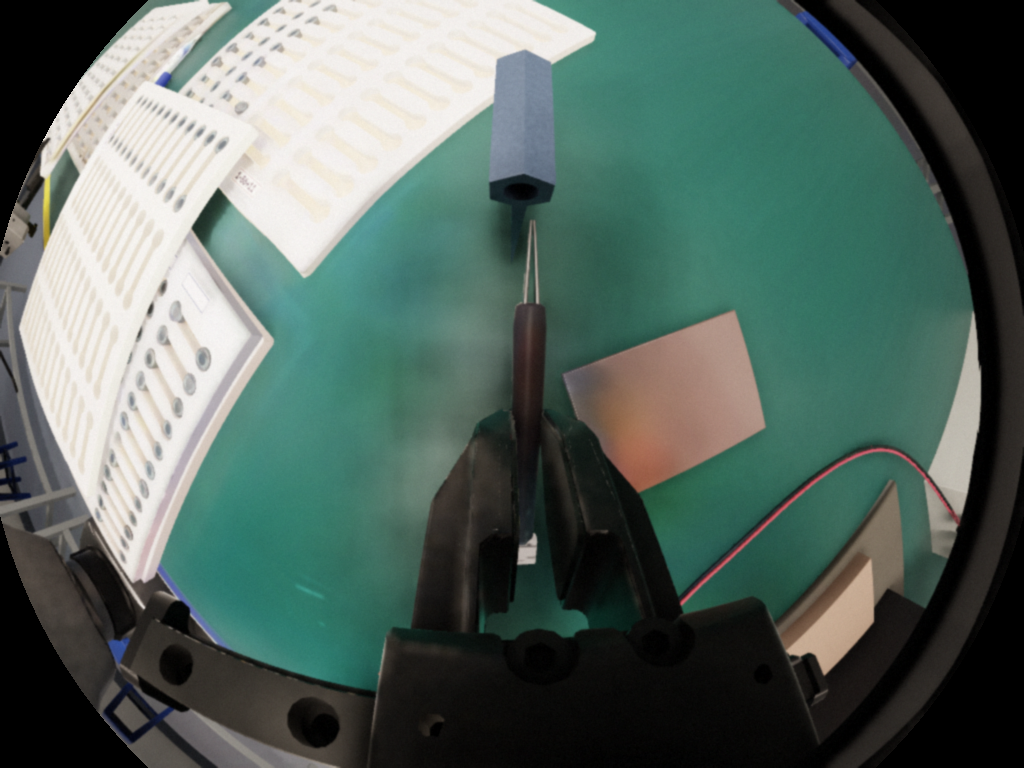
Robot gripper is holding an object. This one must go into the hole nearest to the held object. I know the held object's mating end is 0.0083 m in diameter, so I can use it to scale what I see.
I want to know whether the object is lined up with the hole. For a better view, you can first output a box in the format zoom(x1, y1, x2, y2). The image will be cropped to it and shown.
zoom(410, 170, 600, 360)
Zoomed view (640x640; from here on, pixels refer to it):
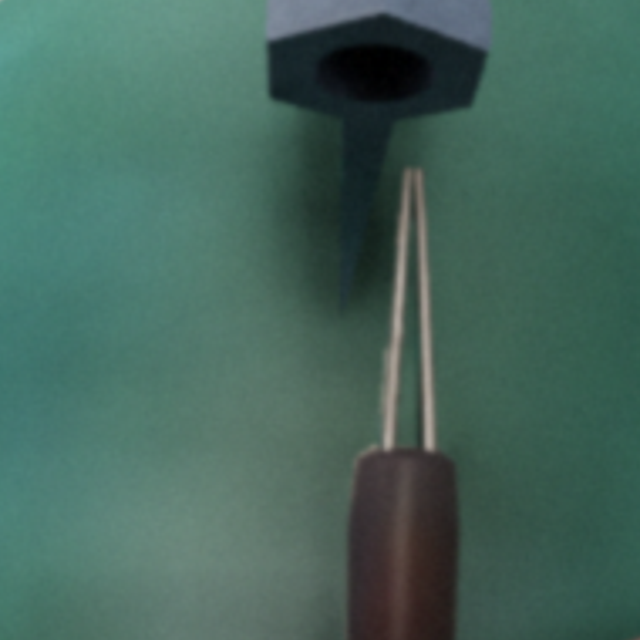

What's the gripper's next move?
Tilt the object's rear end 14° toward the viewer, pivoting on its leading end. Move the object 3.0 mm to the left and 5.2 mm toward the viewer. Then slide it straight in.
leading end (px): (413, 168)
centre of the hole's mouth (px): (374, 74)
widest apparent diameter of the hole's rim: 124 px
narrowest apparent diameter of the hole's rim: 58 px

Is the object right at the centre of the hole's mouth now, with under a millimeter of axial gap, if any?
no
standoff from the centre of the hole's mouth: 5.5 mm
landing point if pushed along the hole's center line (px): (414, 106)
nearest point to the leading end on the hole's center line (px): (373, 138)
